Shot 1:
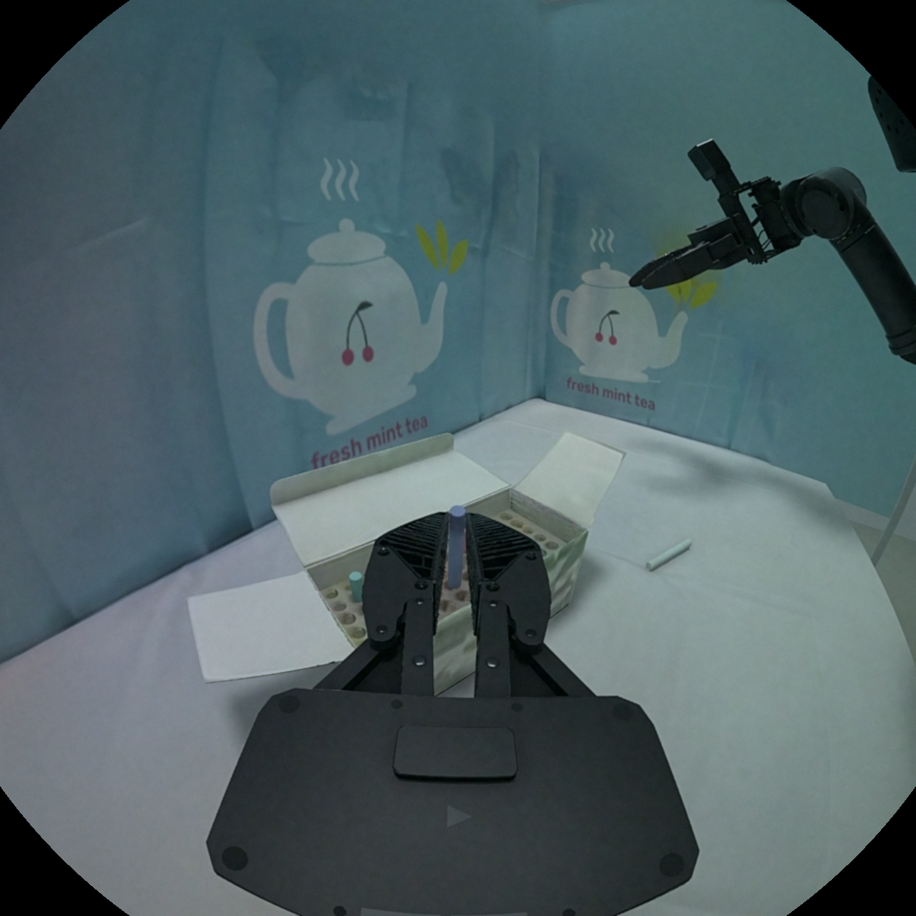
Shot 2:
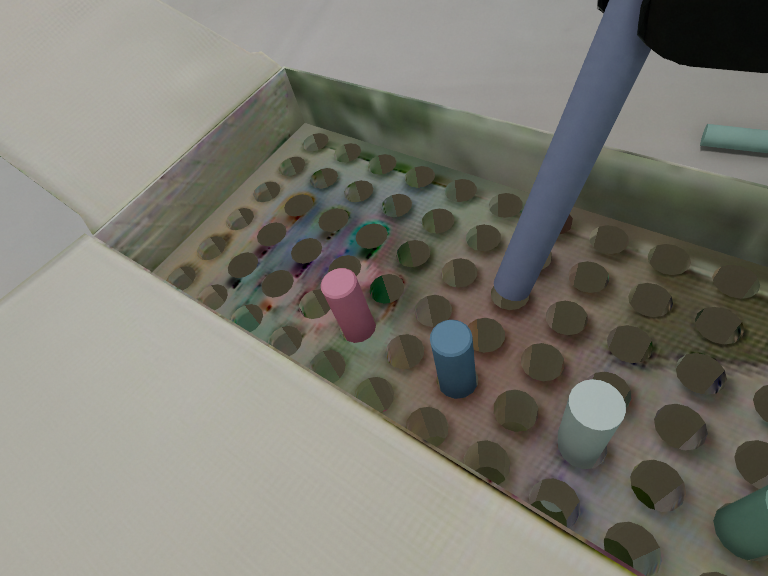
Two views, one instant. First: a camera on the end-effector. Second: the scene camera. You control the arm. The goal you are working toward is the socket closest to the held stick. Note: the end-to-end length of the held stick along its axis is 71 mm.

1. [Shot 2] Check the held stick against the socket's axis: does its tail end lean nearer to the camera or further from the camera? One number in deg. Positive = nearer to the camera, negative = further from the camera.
-8
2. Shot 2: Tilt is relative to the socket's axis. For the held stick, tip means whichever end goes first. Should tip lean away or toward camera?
away
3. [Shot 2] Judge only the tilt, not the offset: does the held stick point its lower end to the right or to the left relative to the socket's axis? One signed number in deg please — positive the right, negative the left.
-14
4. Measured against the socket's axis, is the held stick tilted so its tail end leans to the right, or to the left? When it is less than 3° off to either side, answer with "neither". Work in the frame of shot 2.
right
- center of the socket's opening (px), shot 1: (454, 585)
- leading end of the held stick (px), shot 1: (454, 583)
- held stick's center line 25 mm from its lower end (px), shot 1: (455, 561)
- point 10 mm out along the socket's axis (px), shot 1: (454, 573)
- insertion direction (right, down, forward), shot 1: [-0.02, 0.90, 0.43]
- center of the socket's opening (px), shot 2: (510, 293)
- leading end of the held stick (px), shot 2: (511, 286)
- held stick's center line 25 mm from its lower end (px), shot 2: (549, 203)
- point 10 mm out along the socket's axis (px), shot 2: (511, 268)
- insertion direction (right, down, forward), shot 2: [0.18, 0.56, 0.81]
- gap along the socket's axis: 2 mm
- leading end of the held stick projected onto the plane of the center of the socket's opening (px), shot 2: (511, 292)
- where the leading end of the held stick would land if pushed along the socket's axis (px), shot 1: (454, 585)
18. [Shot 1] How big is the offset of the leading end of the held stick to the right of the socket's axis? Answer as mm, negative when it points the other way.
0
